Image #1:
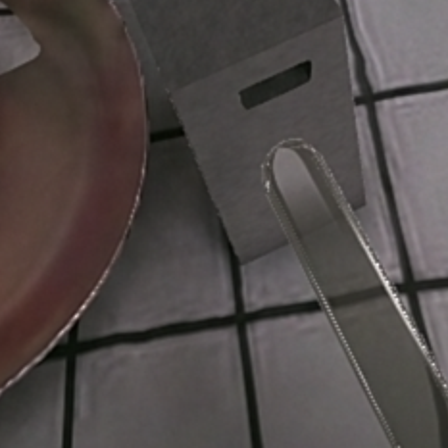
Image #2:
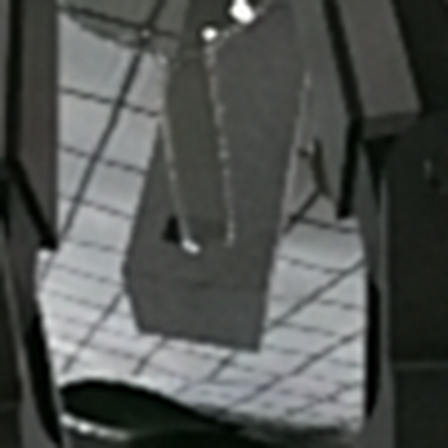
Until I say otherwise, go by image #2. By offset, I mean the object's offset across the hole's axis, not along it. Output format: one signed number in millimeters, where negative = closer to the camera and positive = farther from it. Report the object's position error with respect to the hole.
-10

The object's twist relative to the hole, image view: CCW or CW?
CCW

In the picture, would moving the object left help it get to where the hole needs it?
Yes

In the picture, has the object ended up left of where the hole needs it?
No
